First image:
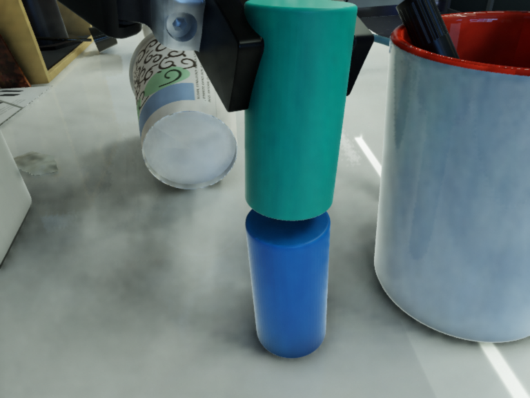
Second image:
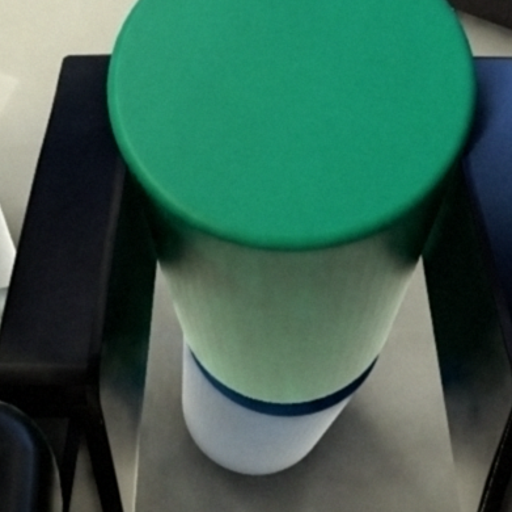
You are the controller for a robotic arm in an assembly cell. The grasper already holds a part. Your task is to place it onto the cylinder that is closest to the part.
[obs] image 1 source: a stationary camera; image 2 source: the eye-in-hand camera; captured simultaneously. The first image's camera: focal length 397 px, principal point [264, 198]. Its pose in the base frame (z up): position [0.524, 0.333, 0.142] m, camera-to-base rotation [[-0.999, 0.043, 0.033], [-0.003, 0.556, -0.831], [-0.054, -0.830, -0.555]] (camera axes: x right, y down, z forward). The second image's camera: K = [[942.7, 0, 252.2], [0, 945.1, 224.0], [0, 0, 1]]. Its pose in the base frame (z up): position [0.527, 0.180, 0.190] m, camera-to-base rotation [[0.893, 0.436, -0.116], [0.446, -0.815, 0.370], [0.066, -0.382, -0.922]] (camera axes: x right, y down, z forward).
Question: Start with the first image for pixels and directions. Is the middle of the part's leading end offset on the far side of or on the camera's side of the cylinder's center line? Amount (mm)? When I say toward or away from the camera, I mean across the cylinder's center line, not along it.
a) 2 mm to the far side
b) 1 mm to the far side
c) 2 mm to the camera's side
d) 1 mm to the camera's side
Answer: b

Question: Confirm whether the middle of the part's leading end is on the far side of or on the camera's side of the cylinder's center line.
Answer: Far side

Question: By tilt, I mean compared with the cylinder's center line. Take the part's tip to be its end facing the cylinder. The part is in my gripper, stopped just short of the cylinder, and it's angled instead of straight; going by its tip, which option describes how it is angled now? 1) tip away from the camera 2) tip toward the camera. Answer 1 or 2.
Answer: 2

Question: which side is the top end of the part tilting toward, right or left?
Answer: right

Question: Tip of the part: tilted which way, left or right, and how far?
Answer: 4° to the left
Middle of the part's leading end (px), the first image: [288, 197]
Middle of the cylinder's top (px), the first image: [287, 218]
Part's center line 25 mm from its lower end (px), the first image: [292, 126]
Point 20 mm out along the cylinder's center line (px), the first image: [286, 168]
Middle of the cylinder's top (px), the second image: [285, 313]
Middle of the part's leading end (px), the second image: [285, 297]
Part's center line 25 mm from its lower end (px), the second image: [287, 231]
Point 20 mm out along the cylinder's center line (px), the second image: [301, 266]
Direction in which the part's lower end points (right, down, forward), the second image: [0.03, 0.37, 0.93]
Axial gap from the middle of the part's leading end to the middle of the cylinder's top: 8 mm
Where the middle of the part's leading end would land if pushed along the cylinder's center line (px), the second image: [279, 315]
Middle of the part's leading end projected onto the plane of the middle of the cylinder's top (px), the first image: [289, 217]

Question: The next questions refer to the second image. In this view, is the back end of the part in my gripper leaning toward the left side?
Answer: Yes

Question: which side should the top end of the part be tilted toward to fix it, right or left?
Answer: right
